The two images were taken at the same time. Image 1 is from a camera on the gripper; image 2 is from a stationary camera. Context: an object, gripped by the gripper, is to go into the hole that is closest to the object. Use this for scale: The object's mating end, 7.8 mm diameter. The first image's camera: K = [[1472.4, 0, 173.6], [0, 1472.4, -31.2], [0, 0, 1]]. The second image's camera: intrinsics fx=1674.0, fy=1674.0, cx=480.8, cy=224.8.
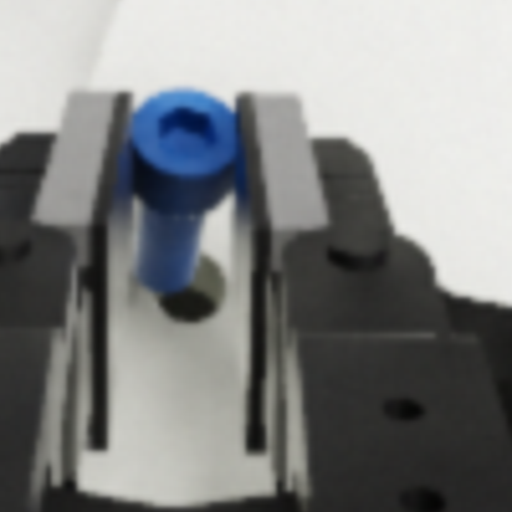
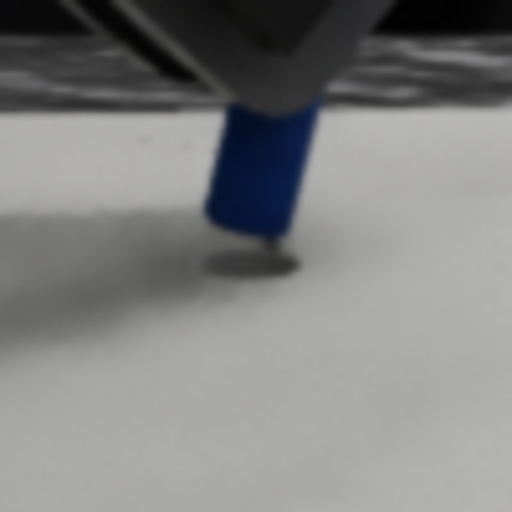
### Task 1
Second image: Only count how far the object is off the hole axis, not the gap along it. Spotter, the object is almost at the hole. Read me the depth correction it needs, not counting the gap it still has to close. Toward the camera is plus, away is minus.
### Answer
+3.5 mm
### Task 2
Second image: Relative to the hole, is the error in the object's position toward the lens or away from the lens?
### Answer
Away from the lens
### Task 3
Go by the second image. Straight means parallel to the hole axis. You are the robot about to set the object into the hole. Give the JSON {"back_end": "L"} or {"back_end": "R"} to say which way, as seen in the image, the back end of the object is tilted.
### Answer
{"back_end": "R"}
